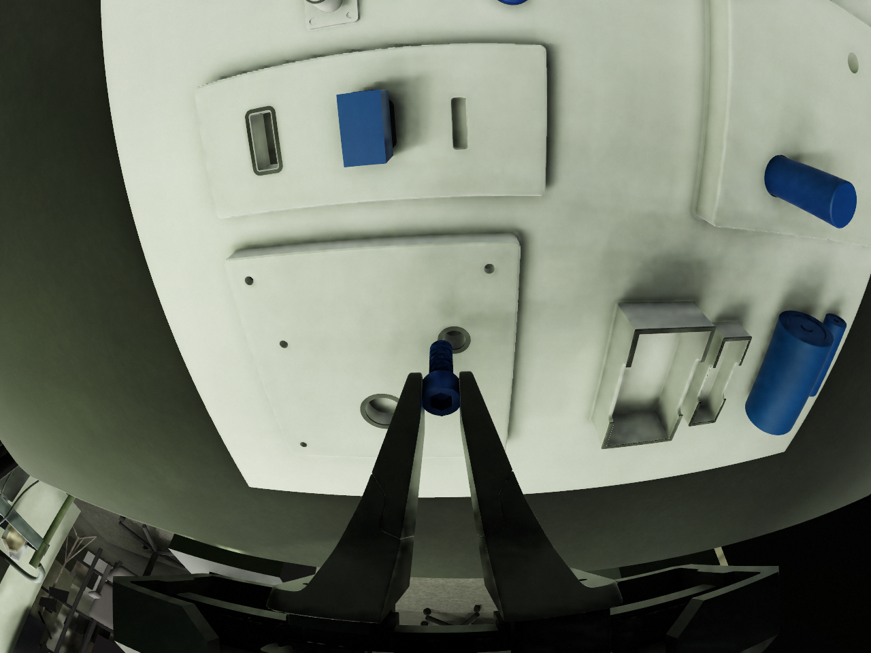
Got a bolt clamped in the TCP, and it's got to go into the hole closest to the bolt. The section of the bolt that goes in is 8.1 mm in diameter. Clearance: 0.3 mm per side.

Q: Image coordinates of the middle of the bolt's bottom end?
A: (441, 348)

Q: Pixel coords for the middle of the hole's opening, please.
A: (454, 340)

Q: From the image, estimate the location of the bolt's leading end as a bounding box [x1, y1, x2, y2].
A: [429, 339, 452, 357]

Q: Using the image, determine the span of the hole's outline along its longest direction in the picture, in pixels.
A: 23 px

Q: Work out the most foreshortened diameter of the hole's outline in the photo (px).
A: 19 px

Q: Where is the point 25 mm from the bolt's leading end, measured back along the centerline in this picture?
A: (441, 394)

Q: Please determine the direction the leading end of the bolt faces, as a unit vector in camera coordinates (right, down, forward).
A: [0.01, -0.53, 0.85]

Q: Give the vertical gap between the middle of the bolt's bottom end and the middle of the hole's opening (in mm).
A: 9 mm

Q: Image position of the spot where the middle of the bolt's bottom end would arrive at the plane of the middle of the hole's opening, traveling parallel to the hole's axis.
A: (441, 334)

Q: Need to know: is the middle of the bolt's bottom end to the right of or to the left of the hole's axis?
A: Left

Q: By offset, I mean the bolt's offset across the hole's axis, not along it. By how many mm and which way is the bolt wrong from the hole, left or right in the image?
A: 5 mm left

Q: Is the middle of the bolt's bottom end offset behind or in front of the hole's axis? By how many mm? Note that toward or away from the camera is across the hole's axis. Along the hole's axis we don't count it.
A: In front, 3 mm

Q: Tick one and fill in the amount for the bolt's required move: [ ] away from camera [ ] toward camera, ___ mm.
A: Away from camera, 3 mm

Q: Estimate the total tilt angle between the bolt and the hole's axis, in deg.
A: 0.9°
